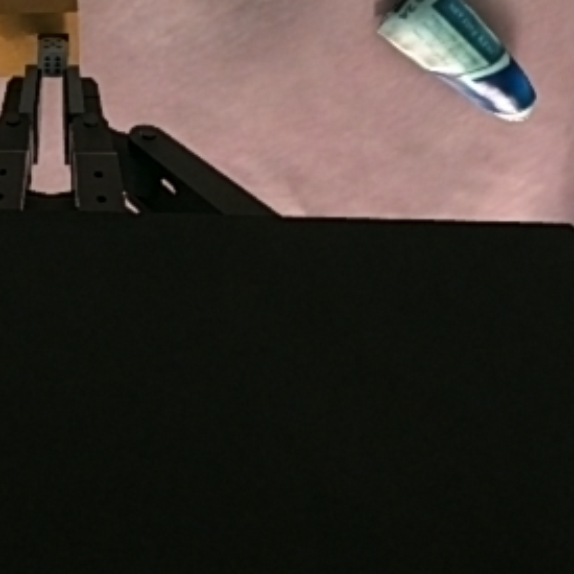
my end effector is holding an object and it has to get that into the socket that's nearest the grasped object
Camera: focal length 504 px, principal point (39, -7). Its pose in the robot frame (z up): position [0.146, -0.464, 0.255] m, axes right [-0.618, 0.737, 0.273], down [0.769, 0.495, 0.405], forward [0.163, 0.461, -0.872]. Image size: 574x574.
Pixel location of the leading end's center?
(52, 50)

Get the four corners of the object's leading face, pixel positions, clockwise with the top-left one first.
(38, 37), (68, 37), (67, 64), (38, 63)

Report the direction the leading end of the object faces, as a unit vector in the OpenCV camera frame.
[0.04, -0.35, 0.94]

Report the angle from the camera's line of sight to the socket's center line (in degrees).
41.5°

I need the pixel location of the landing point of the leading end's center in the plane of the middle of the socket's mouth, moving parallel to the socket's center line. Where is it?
(53, 45)

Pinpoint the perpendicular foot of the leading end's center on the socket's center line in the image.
(53, 50)

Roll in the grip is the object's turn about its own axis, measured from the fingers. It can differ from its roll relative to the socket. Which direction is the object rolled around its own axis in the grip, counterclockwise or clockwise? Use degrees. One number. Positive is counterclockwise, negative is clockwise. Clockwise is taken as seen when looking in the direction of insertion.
-0.5

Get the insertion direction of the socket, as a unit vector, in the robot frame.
[-0.33, 0.11, -0.94]

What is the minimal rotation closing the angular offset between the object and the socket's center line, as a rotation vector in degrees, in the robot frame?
[-10, 11, 5]

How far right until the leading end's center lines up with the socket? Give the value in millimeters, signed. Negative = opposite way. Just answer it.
0.1

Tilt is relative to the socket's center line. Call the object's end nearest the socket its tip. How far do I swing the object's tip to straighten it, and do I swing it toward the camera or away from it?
15.1°, toward the camera

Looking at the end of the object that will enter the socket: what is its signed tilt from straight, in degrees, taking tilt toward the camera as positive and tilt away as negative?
-15.1°
